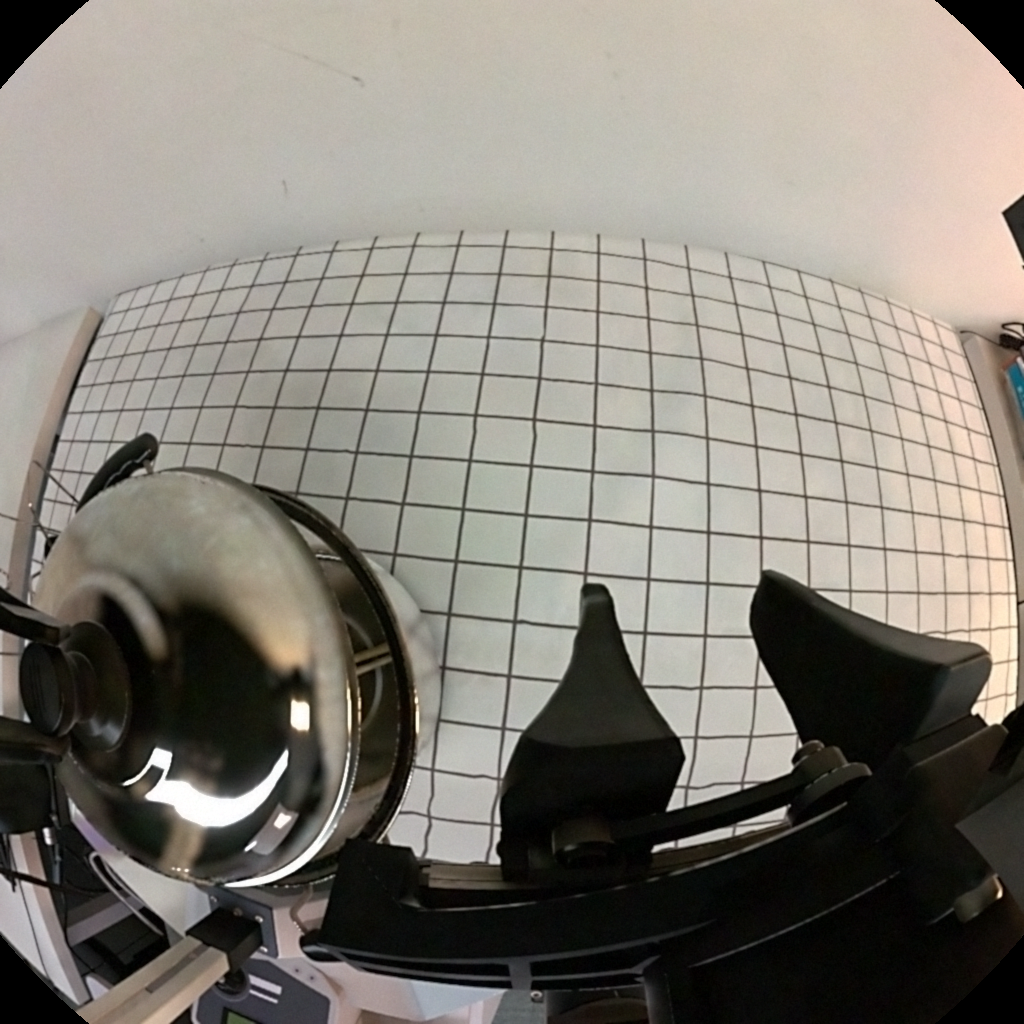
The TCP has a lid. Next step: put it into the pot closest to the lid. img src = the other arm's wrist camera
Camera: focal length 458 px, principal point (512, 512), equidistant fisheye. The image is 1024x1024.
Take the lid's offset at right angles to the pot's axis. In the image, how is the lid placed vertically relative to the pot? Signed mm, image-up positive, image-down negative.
+7.9 mm

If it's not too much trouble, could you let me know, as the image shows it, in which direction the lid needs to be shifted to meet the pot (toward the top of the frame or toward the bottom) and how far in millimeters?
Toward the bottom of the frame, 7.9 mm

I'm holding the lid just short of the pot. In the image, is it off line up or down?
up

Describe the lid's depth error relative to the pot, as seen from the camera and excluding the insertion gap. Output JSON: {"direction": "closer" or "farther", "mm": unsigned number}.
{"direction": "farther", "mm": 12.2}

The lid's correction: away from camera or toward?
Toward the camera.

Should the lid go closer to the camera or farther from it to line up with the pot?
Closer
